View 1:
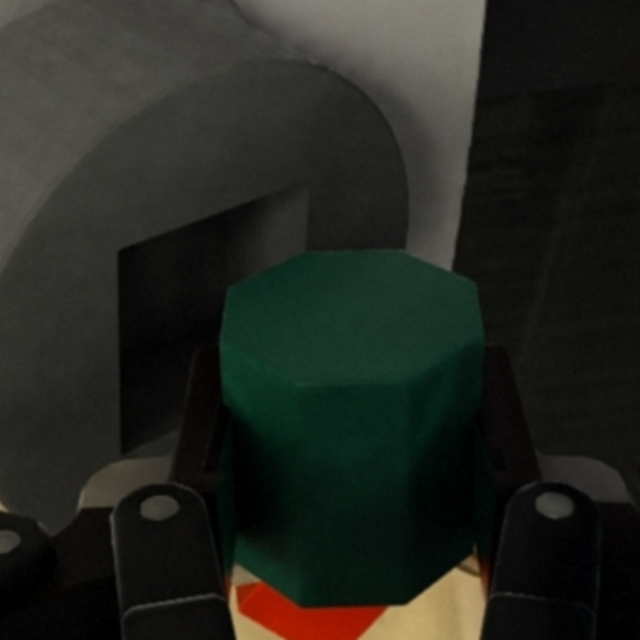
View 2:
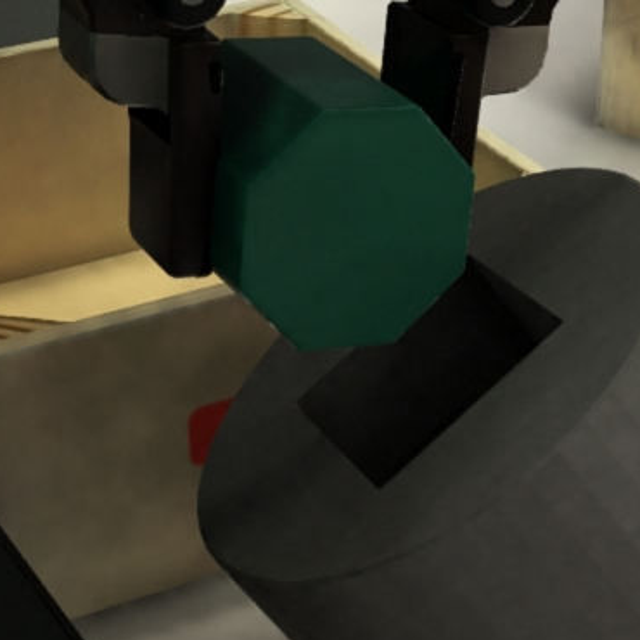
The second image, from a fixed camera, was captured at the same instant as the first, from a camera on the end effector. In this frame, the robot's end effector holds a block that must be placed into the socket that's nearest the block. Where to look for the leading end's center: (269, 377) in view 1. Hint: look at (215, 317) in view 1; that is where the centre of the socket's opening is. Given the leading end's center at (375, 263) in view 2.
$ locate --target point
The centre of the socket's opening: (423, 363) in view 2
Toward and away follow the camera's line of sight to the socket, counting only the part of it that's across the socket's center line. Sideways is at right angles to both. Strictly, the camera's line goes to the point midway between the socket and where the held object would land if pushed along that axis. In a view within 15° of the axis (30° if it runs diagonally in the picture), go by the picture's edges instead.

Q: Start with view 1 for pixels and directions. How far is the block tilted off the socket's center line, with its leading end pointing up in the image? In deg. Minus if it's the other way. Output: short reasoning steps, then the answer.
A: Leading end at (269, 377)
30 mm back along its center line: (408, 454)
If it were straight, that would be at (398, 477)
The difference has a component of 24.3 px up in the image
At about 6.89 px/mm, that's 24.3 / 6.89 = 3.5 mm
Its rear end leans asin(3.5 / 30) = 7° that way, so its leading end points down in the image
Answer: -7

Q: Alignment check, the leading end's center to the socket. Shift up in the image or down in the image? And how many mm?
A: up, 2.4 mm

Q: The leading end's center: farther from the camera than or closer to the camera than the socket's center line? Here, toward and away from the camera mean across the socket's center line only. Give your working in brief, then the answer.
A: View 1: leading end at (269, 377), socket at (215, 317)
View 2: leading end at (375, 263), socket at (423, 363)
Let g be the gap along the axis, d the offset away from view 1's camera, and s the offset downward in view 1
s ≈ 2.4 mm
In view 1 it looks 12.6 mm out along the axis: 0.76 g + 0.65 d = 12.6
In view 2 it looks 4.2 mm across the axis (right is positive): -0.72 d + 0.69 s = 4.2
Solving: g = 19.6 mm, d = -3.5 mm
Answer: closer

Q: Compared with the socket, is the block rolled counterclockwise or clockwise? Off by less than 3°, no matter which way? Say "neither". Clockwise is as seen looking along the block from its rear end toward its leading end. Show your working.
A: Across its leading end, its midline runs from (264, 267) to (273, 477)
Matched to the socket, that would run from (265, 267) to (272, 477)
So it's rolled about 1° counterclockwise
Answer: neither

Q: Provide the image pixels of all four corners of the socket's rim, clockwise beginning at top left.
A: (115, 248), (309, 179), (297, 373), (120, 455)

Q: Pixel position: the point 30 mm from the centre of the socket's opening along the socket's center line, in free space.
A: (330, 405)

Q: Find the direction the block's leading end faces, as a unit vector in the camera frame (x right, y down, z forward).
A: [-0.71, -0.32, 0.62]

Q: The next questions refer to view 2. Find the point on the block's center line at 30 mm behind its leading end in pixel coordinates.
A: (262, 138)

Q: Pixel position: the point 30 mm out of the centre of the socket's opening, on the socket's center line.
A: (316, 232)

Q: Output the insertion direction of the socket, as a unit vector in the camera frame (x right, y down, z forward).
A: [0.56, 0.67, 0.49]

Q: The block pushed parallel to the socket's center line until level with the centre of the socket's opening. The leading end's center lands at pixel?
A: (444, 349)

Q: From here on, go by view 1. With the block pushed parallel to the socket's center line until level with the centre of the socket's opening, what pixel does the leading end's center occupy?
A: (195, 319)
